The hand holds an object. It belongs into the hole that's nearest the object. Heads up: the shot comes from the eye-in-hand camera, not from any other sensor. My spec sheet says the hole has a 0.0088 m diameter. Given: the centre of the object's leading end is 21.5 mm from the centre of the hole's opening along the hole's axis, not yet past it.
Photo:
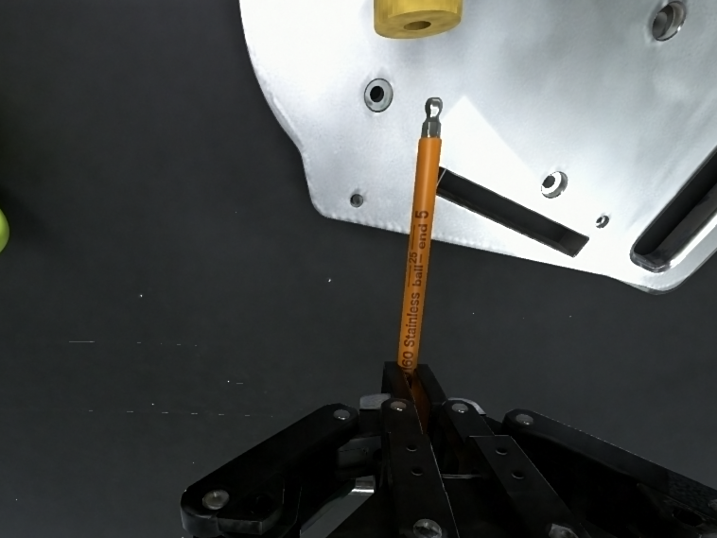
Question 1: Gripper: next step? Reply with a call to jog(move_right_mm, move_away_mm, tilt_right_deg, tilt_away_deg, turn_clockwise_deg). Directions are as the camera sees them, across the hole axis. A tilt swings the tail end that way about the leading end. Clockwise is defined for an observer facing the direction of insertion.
jog(-6.3, 6.7, 4, 3, 0)
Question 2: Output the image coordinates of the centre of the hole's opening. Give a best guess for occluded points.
[417, 25]
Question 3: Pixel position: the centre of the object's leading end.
[434, 98]
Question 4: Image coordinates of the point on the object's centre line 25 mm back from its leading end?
[426, 181]
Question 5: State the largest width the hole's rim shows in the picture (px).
28
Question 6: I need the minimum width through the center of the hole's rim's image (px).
9
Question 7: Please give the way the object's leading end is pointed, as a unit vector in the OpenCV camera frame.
[0.03, -0.93, -0.37]
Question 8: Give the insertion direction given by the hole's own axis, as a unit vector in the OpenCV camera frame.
[-0.05, -0.92, -0.40]
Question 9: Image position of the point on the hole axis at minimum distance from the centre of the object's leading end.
[415, 103]
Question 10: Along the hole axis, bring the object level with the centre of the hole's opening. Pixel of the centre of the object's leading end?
[437, 16]
